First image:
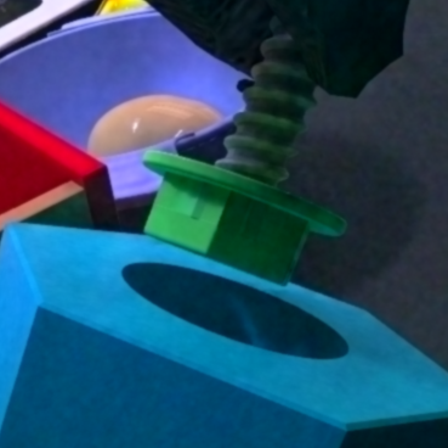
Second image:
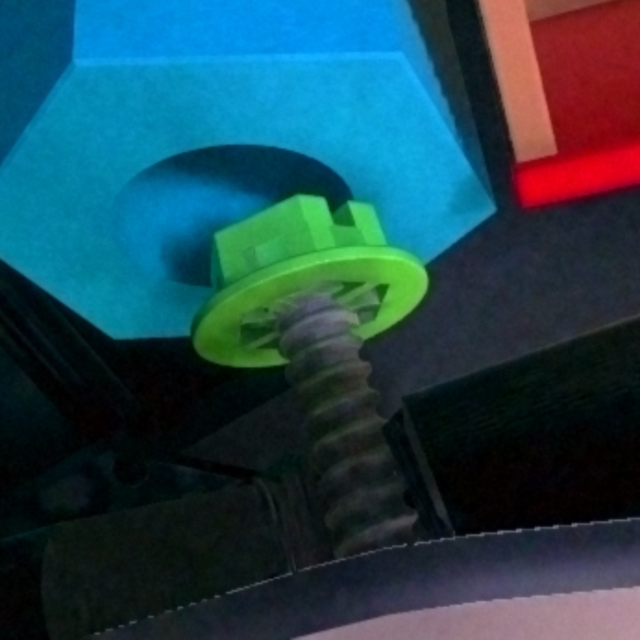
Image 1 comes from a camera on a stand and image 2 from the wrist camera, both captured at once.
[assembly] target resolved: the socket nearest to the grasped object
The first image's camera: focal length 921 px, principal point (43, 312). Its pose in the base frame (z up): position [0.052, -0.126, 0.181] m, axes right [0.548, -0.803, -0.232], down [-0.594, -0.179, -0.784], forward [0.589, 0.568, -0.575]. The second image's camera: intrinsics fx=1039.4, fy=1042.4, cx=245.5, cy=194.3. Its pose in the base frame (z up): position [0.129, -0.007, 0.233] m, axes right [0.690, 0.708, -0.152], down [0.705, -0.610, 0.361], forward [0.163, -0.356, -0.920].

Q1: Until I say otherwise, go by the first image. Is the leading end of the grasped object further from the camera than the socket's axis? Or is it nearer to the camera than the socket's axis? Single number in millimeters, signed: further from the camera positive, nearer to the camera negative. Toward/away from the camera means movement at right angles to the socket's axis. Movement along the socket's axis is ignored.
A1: 6.4
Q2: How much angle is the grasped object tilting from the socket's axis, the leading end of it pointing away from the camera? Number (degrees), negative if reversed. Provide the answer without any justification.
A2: -12
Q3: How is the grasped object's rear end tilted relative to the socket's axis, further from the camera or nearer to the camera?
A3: further
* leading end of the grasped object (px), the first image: (215, 261)
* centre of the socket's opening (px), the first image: (233, 306)
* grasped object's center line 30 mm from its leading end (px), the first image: (284, 86)
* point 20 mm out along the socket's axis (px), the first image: (278, 186)
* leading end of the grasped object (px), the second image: (288, 238)
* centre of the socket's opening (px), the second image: (232, 222)
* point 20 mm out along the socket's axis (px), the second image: (240, 340)
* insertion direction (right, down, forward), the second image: [-0.07, -0.80, 0.59]
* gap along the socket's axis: 4.7 mm
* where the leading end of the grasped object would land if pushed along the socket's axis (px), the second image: (285, 212)
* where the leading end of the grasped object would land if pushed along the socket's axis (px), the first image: (206, 287)
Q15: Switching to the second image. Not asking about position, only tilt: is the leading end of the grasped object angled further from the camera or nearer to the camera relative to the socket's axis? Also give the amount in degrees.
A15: nearer, 7 degrees
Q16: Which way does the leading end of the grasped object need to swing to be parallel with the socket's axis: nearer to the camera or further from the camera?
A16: further
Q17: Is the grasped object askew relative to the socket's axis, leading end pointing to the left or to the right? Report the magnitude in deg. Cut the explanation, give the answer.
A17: left, 10 degrees
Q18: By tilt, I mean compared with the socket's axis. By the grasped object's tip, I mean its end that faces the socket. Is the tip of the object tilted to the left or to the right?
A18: The tip is tilted to the left.
